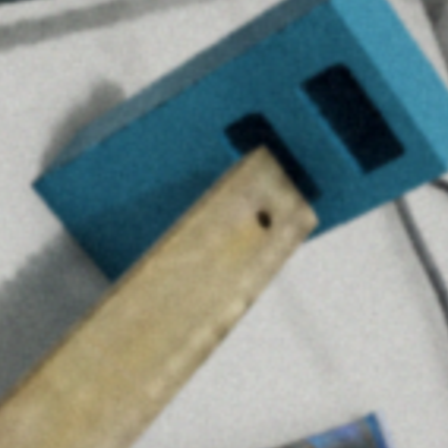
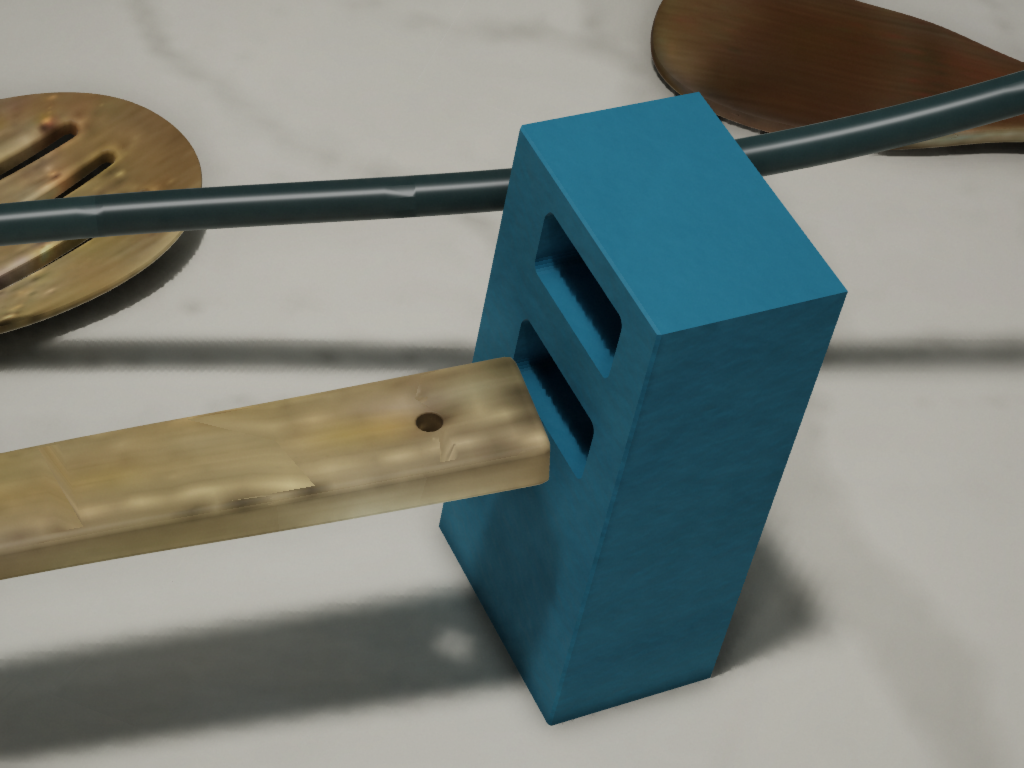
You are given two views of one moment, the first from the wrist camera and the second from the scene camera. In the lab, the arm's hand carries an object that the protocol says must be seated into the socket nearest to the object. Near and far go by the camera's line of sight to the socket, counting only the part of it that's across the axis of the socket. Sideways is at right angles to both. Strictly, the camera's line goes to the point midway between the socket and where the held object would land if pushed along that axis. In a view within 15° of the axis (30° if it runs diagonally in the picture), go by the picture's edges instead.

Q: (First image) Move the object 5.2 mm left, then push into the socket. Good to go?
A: Not yet. Swing the object's rear end 11° right, pivoting on its leading end. Twist it 5° clockwise, as seen from its rear end. Then make that move, and push it straight in.
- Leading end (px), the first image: (280, 188)
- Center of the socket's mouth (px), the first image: (269, 164)
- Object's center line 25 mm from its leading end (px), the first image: (235, 237)
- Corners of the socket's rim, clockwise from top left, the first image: (213, 133), (258, 107), (324, 195), (279, 218)
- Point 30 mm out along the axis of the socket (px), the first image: (236, 228)
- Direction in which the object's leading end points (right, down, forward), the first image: [0.46, -0.36, 0.81]
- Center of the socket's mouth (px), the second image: (551, 397)
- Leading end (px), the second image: (533, 417)
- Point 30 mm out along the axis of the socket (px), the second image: (396, 434)
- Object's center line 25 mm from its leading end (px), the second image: (394, 445)
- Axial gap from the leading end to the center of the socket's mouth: 6.3 mm
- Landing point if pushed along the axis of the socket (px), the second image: (565, 409)
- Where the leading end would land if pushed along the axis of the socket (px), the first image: (286, 176)
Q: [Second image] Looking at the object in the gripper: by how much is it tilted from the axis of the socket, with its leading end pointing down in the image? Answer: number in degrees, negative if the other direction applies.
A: 2
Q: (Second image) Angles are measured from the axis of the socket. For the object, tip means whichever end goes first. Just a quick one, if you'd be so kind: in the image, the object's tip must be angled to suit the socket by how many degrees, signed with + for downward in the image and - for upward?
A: -2°
